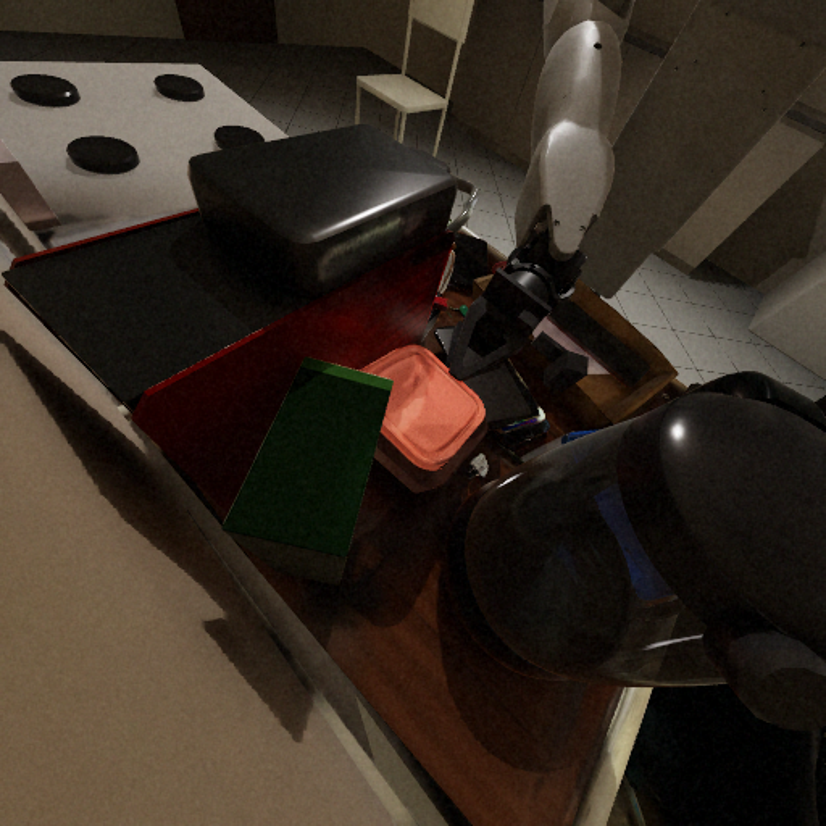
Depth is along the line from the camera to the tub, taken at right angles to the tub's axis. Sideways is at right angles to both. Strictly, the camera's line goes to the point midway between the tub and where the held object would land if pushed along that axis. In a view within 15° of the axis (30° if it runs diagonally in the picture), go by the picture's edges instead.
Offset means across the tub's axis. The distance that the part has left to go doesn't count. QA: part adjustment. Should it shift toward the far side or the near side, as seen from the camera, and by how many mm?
Near side, 6 mm

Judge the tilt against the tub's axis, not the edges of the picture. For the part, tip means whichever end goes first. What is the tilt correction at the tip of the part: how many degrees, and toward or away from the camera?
10° away from the camera

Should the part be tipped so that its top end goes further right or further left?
left

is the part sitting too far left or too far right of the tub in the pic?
too far left

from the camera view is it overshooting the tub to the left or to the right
to the left

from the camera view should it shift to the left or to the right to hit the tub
to the right
